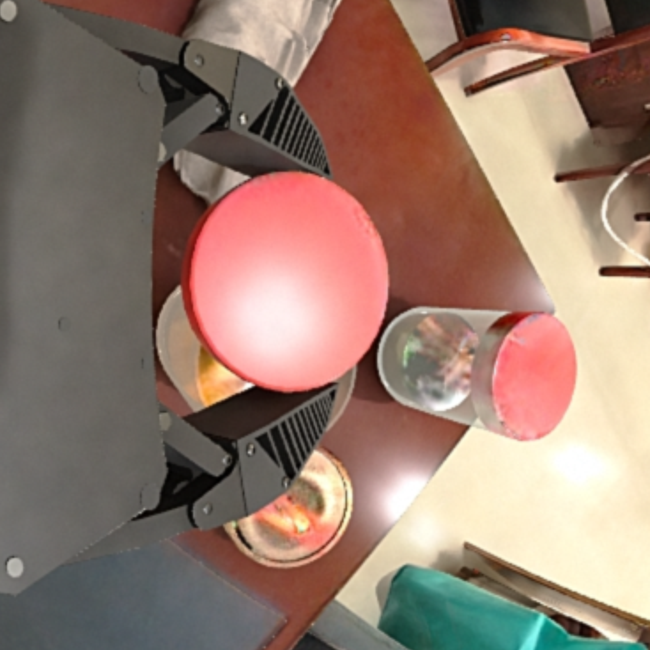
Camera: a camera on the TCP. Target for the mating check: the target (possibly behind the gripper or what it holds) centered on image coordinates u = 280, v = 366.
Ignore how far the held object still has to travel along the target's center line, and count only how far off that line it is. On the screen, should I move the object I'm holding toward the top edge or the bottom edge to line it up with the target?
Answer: bottom
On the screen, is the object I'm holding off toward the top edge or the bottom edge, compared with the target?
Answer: top
